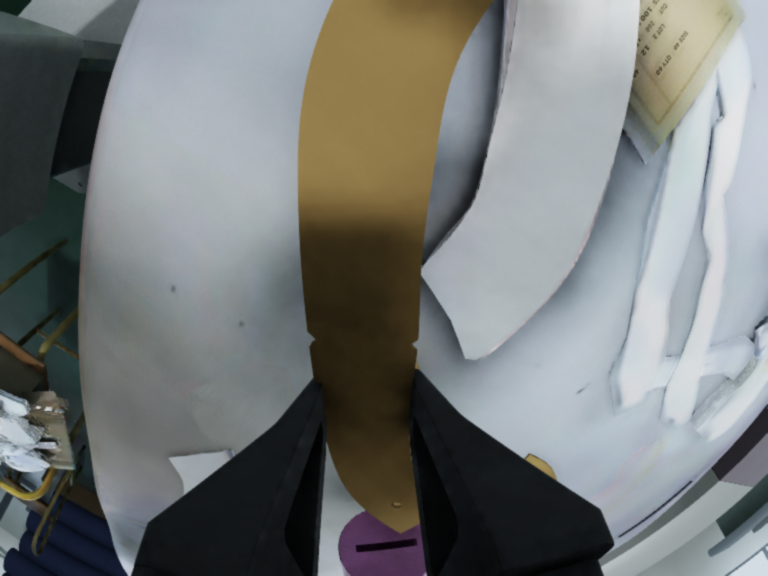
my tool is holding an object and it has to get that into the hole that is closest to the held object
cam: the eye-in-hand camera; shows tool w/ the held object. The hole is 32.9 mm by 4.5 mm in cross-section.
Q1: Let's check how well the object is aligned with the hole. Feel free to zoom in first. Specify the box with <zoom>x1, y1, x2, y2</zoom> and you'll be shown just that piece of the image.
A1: <zoom>320, 410, 470, 560</zoom>
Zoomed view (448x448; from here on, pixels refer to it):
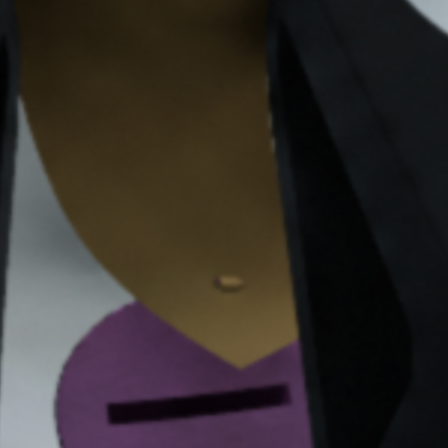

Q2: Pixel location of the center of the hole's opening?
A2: (199, 405)

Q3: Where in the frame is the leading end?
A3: (240, 366)

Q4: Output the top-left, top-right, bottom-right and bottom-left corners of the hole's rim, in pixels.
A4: (106, 403), (287, 383), (292, 404), (109, 425)

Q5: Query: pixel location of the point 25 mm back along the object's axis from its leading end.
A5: (248, 299)

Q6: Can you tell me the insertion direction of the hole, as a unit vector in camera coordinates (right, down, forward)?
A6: [-0.03, 0.88, 0.47]

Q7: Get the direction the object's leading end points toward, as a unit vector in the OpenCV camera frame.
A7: [-0.01, 0.89, 0.46]

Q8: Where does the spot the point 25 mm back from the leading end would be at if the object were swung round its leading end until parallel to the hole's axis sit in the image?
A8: (250, 301)

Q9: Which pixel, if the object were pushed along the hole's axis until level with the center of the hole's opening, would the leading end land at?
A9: (232, 411)

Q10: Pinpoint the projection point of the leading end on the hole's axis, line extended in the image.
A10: (204, 359)

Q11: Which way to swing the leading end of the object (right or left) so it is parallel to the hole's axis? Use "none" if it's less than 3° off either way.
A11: none

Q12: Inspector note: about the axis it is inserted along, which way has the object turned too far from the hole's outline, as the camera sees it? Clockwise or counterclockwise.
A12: clockwise

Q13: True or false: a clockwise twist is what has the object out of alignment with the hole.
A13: True
